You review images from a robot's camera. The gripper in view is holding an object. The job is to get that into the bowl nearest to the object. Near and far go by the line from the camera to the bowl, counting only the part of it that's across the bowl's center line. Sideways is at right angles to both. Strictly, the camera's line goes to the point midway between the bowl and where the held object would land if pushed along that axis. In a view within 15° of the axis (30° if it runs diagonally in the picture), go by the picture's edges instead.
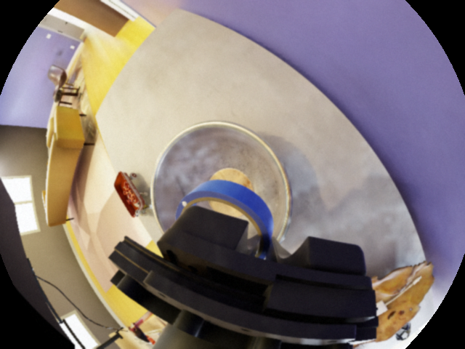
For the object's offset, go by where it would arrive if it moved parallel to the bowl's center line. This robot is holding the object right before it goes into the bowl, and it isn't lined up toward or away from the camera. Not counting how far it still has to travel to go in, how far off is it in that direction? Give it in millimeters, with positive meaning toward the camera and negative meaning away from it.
+20.4 mm

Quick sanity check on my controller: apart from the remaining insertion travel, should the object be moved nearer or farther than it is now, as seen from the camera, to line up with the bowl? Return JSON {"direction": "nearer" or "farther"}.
{"direction": "farther"}

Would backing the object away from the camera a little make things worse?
No

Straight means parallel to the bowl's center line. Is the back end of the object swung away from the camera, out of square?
Yes

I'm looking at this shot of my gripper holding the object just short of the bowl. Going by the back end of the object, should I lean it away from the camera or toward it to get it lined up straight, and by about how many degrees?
Toward the camera, 9.9°

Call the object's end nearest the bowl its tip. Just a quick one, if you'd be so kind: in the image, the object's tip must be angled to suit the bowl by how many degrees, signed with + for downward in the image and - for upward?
+14.3°

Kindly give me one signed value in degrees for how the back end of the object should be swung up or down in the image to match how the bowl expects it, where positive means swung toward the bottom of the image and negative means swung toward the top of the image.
-14.3°

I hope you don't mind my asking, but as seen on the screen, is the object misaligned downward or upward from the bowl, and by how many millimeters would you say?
Downward, 29.7 mm

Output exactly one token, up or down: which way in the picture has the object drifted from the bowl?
down

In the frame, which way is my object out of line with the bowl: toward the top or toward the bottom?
bottom
